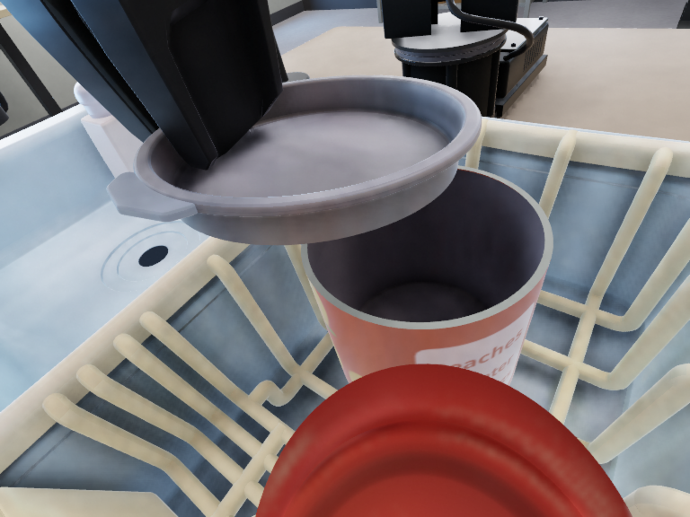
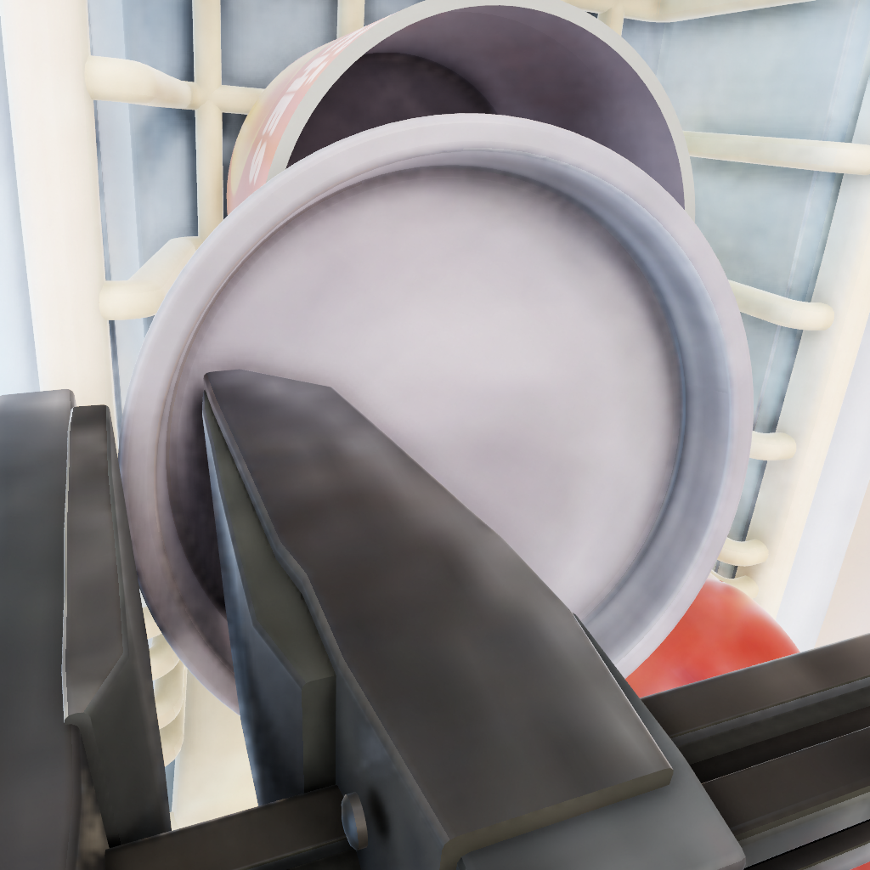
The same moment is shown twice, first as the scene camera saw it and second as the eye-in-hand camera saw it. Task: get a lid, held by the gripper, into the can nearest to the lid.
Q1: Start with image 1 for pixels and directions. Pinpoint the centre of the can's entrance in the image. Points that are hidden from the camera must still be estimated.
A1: (418, 228)
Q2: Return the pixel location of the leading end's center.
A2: (313, 161)
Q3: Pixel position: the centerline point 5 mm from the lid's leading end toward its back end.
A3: (309, 138)
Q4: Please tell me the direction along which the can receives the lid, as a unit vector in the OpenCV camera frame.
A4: [0.17, 0.70, 0.69]
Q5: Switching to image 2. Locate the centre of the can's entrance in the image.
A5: (494, 255)
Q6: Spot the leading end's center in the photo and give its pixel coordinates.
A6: (449, 449)
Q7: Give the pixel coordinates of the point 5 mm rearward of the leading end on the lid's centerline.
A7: (466, 463)
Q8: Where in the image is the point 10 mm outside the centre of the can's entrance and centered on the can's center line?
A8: (526, 268)
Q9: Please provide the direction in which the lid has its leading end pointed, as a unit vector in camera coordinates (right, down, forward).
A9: [-0.33, -0.26, 0.91]
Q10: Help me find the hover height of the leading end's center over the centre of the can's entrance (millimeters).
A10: 26.8 mm
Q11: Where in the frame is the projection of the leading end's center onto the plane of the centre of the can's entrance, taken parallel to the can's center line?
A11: (382, 373)
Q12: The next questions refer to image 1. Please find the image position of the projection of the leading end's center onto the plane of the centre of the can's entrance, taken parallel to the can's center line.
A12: (337, 251)
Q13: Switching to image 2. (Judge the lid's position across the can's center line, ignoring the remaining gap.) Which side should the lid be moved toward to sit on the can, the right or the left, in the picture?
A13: right
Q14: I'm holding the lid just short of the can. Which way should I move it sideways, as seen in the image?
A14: Right.
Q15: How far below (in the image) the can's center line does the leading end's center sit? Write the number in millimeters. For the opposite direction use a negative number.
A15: +15.2
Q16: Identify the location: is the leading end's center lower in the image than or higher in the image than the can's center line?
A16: lower
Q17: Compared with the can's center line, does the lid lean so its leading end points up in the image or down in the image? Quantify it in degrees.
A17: down, 7 deg
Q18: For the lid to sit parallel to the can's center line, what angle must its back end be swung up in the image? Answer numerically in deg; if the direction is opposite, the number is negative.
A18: -7
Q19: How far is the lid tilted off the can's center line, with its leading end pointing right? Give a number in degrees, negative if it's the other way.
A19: 0
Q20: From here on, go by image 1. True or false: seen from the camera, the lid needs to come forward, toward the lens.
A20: False
